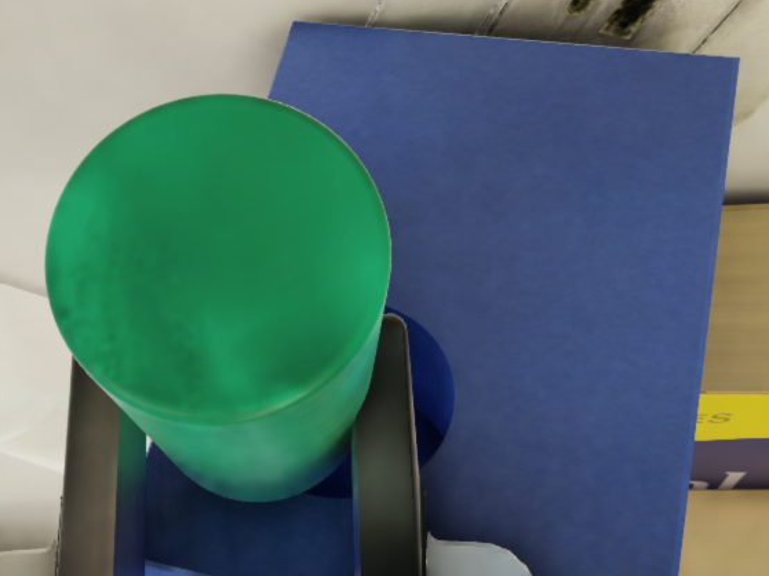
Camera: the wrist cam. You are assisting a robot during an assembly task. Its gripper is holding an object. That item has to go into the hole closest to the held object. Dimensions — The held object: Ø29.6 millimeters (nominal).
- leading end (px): (258, 396)
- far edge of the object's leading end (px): (232, 298)
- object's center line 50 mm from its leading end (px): (223, 284)
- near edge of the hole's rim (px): (373, 494)
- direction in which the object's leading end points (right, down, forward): [0.09, 0.22, 0.97]
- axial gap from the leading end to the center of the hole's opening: 6.0 mm
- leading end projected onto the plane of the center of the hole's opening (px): (265, 414)
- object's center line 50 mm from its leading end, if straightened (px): (176, 177)
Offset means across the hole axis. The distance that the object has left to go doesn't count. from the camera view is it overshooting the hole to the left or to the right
to the left
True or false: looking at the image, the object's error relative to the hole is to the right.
False
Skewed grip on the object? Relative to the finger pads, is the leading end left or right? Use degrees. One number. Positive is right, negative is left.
+1
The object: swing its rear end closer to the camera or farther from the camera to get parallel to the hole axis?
farther
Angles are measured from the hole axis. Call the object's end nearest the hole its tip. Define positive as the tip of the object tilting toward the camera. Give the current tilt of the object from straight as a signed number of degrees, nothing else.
-14
